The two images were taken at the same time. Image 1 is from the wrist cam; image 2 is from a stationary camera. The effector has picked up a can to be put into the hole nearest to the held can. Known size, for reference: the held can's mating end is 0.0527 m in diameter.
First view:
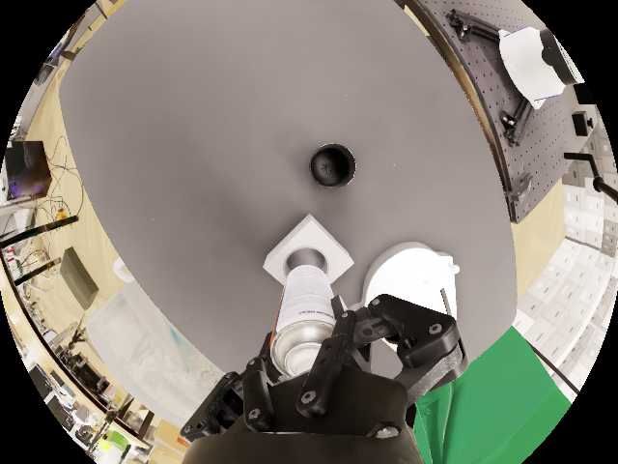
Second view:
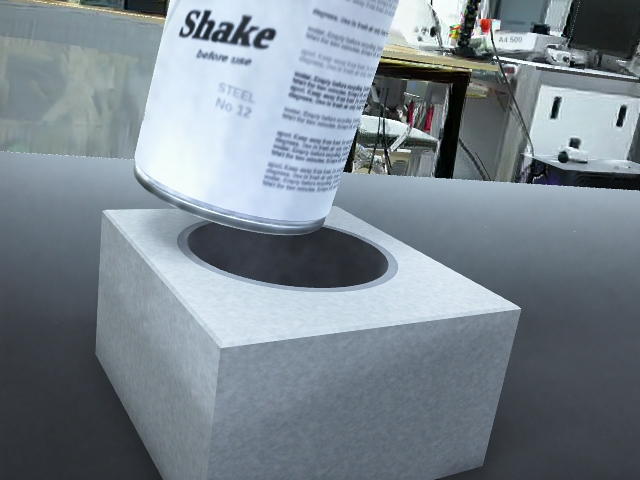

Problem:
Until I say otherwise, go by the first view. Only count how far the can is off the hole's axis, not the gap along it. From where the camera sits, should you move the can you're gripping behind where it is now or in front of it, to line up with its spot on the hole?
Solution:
In front
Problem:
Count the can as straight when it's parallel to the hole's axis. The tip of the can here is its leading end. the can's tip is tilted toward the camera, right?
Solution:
no
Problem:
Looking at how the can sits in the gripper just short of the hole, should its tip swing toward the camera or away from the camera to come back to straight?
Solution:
Its tip should swing 9° toward the camera.
